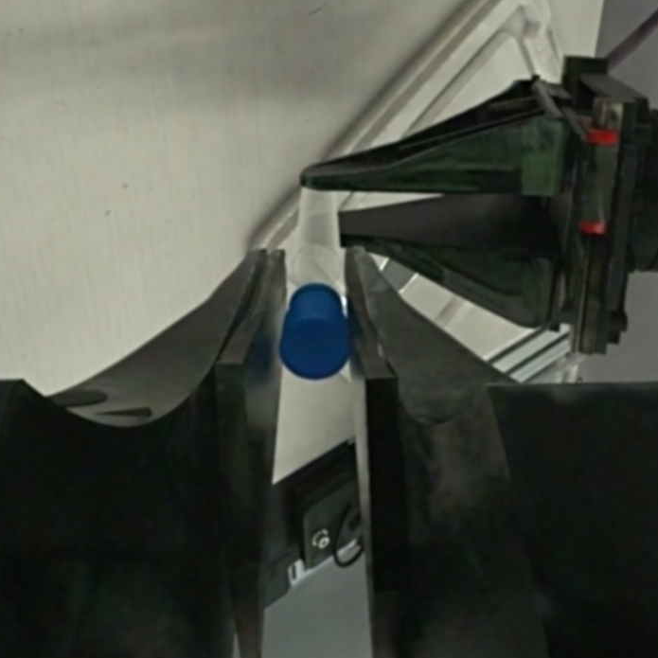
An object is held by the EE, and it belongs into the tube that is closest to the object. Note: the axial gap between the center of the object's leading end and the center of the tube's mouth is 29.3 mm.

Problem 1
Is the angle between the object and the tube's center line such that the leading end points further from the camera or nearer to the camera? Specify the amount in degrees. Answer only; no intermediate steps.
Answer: 3° nearer

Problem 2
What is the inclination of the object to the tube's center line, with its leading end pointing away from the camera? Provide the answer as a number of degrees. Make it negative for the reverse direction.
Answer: -3

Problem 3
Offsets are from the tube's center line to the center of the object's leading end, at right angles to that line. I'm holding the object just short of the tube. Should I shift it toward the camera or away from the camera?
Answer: I should shift it away from the camera.

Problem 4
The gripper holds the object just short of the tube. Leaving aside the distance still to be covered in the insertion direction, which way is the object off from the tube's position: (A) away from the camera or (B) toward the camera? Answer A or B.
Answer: B
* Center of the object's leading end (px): [316, 303]
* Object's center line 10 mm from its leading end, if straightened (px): [315, 327]
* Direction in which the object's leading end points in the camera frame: [0.01, -0.30, 0.95]
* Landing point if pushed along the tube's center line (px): [317, 249]
